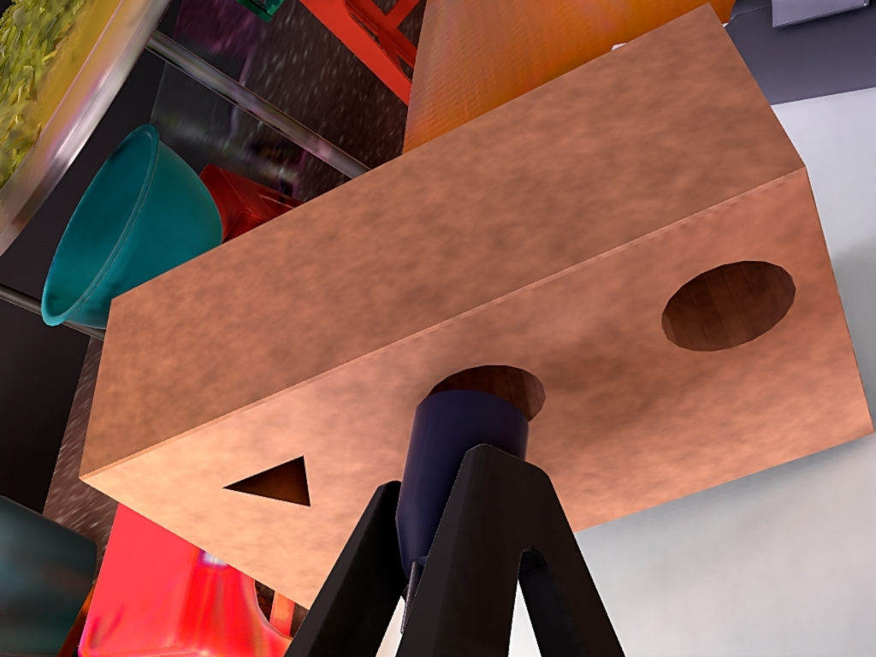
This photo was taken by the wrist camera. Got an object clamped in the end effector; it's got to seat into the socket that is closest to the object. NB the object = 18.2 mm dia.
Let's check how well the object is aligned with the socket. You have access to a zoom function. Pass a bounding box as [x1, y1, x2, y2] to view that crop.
[350, 270, 620, 540]
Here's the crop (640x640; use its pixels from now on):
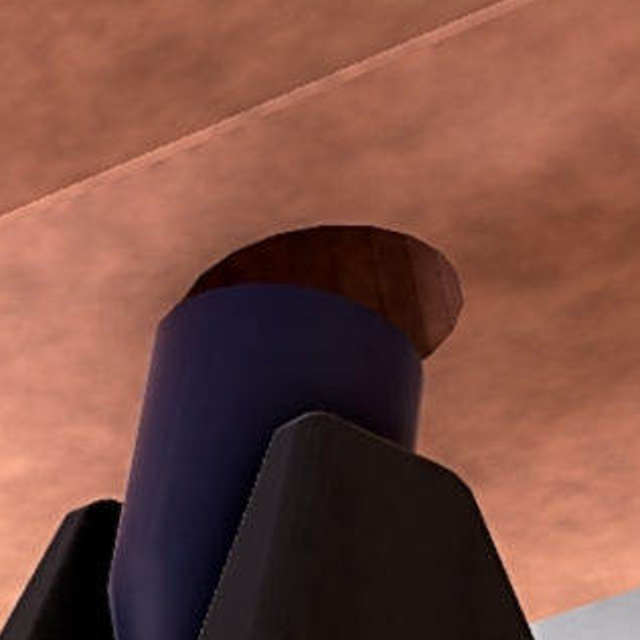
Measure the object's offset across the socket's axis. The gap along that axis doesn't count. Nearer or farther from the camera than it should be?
nearer
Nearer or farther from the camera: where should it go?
farther
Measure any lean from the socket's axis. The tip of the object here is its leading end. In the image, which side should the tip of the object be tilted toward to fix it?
Left
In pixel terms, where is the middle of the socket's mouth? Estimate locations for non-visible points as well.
(319,316)
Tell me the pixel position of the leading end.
(287,364)
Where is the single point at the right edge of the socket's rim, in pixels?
(464,293)
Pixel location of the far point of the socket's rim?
(331,396)
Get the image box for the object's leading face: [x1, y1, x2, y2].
[154, 284, 423, 437]
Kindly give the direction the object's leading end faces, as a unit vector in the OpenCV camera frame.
[0.15, -0.77, 0.63]
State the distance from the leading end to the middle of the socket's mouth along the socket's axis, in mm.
5.2 mm
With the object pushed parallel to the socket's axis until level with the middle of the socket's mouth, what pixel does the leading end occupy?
(277,301)
